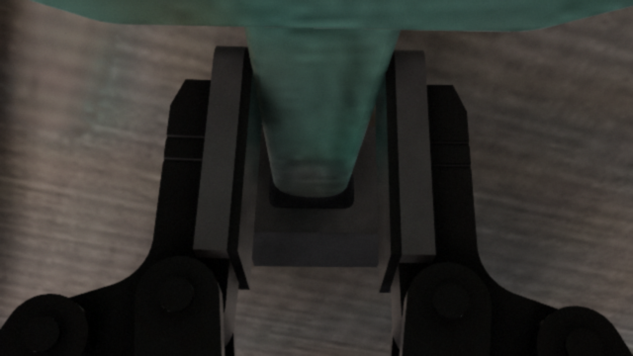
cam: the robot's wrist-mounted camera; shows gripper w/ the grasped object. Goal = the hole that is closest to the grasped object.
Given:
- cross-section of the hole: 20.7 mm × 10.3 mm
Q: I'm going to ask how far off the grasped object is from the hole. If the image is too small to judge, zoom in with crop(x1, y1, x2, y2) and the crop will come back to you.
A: crop(180, 10, 430, 260)
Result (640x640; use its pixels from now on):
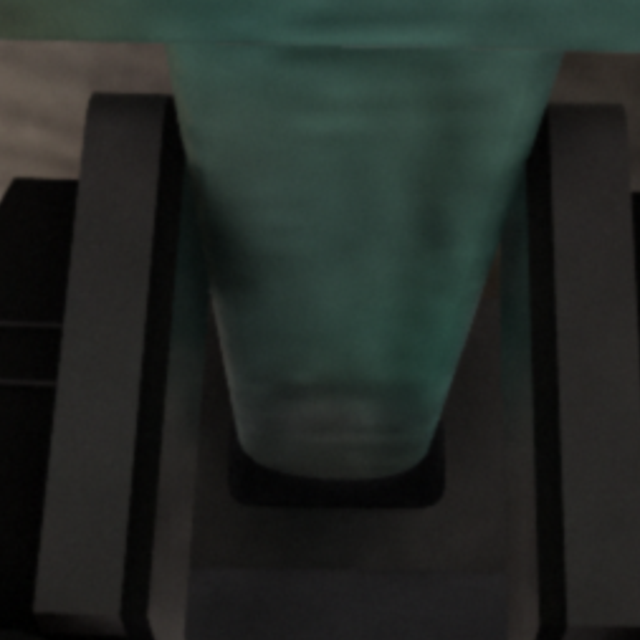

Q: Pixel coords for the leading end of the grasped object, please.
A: [335, 438]

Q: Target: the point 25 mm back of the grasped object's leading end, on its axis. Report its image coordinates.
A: [342, 339]

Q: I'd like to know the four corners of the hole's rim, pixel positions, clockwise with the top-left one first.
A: [230, 404], [444, 406], [445, 508], [227, 506]

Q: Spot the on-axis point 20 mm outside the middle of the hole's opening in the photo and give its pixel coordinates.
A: [338, 380]

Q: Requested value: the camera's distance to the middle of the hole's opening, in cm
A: 18.6 cm

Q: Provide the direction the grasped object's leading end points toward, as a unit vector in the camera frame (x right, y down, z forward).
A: [-0.03, 0.34, 0.94]

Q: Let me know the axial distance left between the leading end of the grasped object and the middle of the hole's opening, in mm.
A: 0.1 mm

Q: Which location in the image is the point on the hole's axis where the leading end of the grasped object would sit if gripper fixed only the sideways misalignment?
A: [336, 455]

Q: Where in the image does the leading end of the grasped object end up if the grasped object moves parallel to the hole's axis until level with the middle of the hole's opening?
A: [335, 439]

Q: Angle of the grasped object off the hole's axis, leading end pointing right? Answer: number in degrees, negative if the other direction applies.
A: -1

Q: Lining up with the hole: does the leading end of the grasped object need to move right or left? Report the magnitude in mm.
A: right, 0.1 mm

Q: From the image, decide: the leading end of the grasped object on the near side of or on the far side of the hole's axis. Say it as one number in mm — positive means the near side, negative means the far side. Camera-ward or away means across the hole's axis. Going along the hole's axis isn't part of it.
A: -1.7

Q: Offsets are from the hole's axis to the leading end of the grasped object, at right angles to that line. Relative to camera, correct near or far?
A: Near

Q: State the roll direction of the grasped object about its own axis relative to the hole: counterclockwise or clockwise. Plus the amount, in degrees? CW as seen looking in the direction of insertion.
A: clockwise, 1 degree

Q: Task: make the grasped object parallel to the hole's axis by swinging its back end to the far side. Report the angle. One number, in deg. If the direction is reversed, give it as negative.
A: 0
